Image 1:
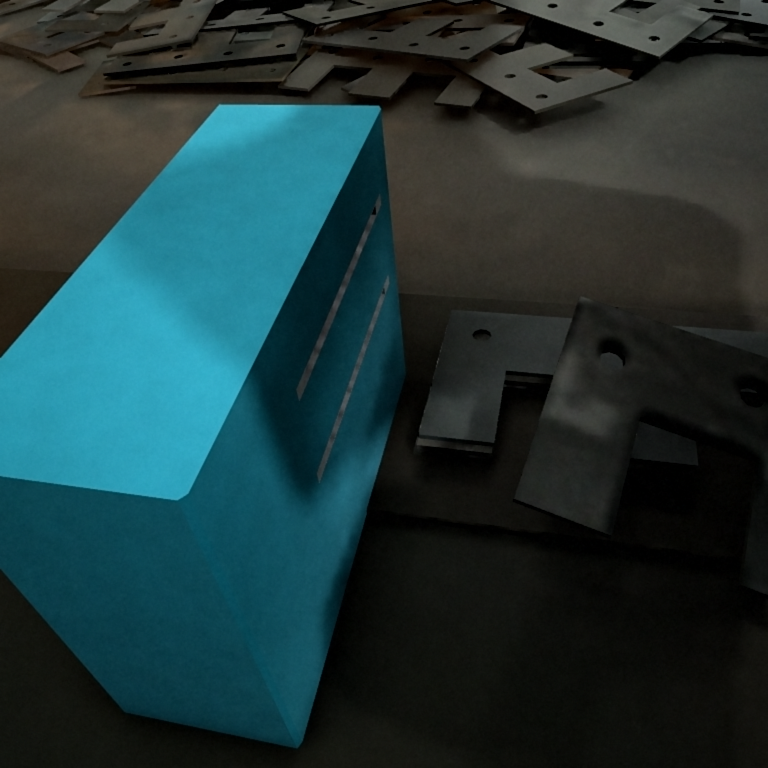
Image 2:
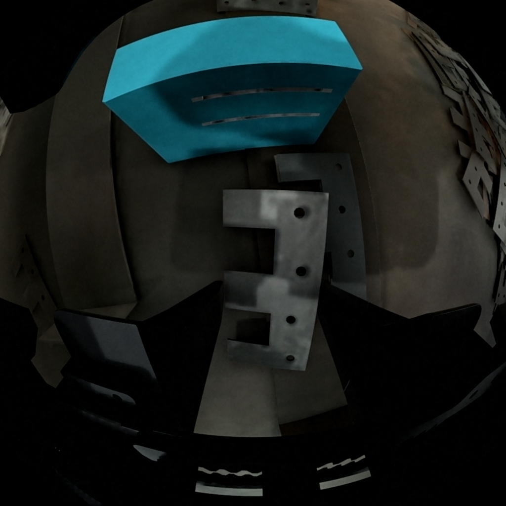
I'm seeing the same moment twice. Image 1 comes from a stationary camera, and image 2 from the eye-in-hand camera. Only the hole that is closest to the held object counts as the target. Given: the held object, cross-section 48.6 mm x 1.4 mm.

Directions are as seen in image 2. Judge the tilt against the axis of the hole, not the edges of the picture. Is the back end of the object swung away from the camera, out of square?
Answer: Yes

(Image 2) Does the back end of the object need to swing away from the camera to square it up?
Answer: No

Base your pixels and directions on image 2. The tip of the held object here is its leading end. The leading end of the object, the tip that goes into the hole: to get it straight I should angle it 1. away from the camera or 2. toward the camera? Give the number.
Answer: 1

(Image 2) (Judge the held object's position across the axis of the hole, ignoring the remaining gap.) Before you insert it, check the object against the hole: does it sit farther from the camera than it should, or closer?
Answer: Farther

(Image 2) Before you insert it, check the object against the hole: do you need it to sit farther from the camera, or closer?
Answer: Closer

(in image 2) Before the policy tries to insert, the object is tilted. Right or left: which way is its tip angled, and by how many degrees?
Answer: Right, 10 degrees

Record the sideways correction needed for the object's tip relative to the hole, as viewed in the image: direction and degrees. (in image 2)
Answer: Left, 10°

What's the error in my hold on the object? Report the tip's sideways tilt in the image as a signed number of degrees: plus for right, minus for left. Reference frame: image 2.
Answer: 10°
